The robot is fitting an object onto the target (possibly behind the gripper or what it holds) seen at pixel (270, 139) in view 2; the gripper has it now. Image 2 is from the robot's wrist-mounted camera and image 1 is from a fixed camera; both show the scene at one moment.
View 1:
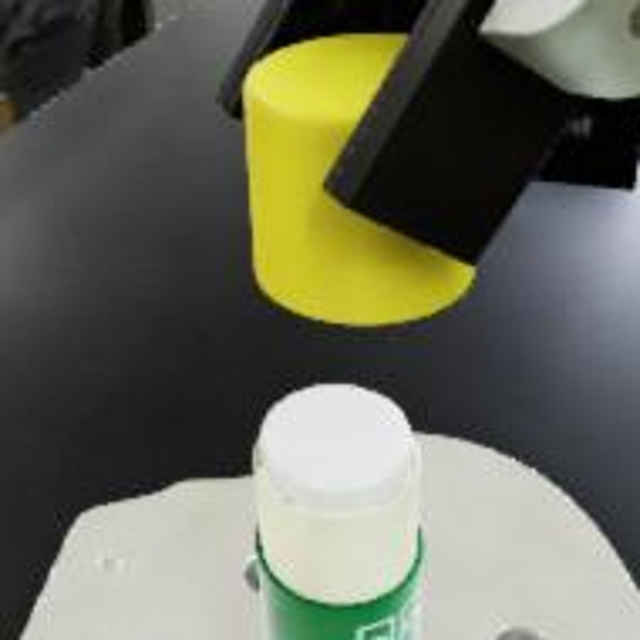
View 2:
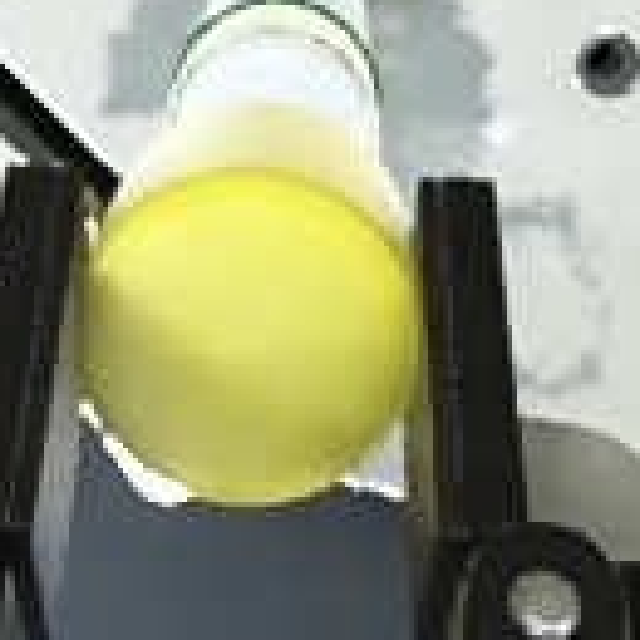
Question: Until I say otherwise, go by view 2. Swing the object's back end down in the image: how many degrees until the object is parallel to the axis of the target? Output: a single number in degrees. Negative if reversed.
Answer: 0
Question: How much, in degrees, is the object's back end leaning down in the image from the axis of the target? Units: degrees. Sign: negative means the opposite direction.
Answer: 0
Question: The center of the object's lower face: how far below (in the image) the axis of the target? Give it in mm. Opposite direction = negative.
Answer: 5
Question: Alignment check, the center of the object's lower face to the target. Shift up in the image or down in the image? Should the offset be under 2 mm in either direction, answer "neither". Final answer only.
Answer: up
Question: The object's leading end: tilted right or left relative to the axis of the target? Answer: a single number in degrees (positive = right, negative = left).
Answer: 0
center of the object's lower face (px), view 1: [362, 263]
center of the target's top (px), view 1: [335, 430]
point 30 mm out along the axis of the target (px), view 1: [330, 274]
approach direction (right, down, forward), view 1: [0.09, 0.85, 0.52]
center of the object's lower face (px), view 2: [258, 247]
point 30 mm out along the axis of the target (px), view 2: [262, 200]
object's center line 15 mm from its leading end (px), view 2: [252, 293]
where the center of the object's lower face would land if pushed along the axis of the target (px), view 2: [267, 178]
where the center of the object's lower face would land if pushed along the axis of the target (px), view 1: [363, 422]
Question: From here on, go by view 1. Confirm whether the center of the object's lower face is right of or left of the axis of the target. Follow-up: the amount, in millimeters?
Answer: 5 mm right
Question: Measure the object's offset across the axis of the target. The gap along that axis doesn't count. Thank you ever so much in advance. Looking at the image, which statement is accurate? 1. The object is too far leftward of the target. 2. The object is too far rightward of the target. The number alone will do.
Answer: 2
